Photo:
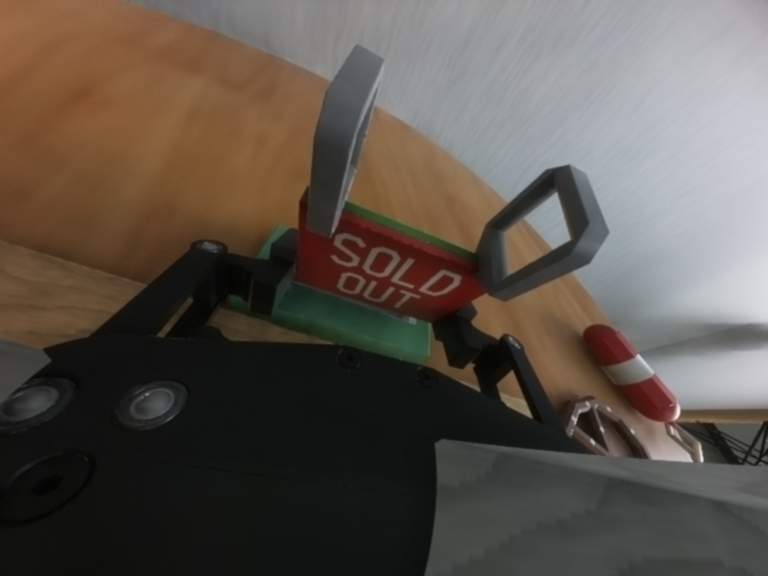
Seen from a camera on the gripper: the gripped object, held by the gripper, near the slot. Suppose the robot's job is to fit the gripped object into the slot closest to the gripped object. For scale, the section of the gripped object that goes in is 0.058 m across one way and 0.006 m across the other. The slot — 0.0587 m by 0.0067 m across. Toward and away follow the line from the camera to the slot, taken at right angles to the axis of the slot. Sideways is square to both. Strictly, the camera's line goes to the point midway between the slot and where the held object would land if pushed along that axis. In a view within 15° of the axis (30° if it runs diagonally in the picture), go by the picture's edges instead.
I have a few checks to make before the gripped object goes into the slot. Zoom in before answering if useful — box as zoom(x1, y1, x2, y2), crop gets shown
zoom(200, 30, 560, 390)
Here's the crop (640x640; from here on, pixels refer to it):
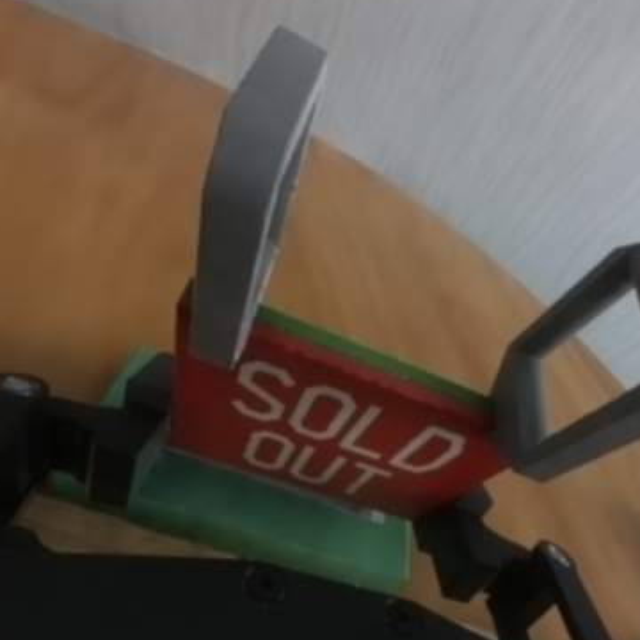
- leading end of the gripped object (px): (301, 475)
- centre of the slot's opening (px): (268, 471)
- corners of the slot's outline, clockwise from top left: (155, 419), (373, 497), (371, 519), (143, 440)
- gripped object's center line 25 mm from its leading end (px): (341, 424)
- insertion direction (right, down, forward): [-0.39, 0.53, 0.75]
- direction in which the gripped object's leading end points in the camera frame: [-0.34, 0.41, 0.85]
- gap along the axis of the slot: 8.3 mm
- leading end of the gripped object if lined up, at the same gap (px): (278, 453)
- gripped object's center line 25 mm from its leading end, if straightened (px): (348, 409)
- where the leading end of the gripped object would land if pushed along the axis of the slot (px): (290, 492)
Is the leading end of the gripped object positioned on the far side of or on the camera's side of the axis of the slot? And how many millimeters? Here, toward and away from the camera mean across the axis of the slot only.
2.0 mm to the camera's side
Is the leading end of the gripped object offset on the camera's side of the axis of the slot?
yes
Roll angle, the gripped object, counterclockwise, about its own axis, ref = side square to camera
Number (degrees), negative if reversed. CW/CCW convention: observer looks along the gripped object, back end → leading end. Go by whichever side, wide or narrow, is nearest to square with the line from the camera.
22
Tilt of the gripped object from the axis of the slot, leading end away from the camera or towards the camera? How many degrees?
9° away
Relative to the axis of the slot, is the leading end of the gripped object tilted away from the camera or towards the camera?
away
